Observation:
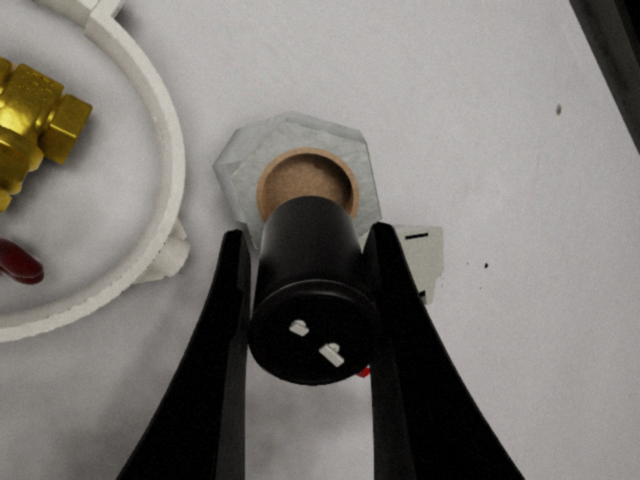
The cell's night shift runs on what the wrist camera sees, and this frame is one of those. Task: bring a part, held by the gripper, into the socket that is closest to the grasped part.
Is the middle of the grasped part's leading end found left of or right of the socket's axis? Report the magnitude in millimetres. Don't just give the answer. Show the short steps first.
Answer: Leading end at [309, 235], socket at [307, 199]
Gap along the axis ≈ 18.5 mm
Pushed straight in, it lands at [310, 214]
Its miss has a component of 4.0 px right
Scale that way ≈ 2.94 px/mm
Offset = 4.0 / 2.94 = 1.4 mm
=> 1.4 mm right
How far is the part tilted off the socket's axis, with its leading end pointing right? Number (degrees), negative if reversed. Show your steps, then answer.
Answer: Leading end at [309, 235]
30 mm back along its center line: [313, 299]
If it were straight, that would be at [306, 286]
The difference has a component of 8.0 px right
At about 4.23 px/mm, that's 8.0 / 4.23 = 1.9 mm
Its back end leans asin(1.9 / 30) = 4° that way, so its leading end points left
=> -4
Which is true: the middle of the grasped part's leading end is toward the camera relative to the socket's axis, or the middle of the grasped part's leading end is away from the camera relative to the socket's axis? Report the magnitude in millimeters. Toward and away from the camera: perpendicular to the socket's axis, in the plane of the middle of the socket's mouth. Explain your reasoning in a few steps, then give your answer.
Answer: Leading end at [309, 235], socket at [307, 199]
Gap along the axis ≈ 18.5 mm
Pushed straight in, it lands at [310, 214]
Its miss has a component of 14.9 px away from the camera
Scale that way ≈ 2.78 px/mm
Offset = 14.9 / 2.78 = 5.4 mm
=> 5.4 mm away
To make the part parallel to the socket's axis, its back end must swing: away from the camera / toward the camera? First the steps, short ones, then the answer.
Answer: Leading end at [309, 235]
30 mm back along its center line: [313, 299]
If it were straight, that would be at [306, 286]
The difference has a component of 13.3 px away from the camera
At about 3.64 px/mm, that's 13.3 / 3.64 = 3.7 mm
Its back end leans asin(3.7 / 30) = 7° that way, so its leading end points toward the camera
=> Toward
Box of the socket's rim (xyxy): [262, 153, 353, 240]
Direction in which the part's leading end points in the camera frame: [-0.05, -0.52, 0.85]
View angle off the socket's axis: 18 degrees
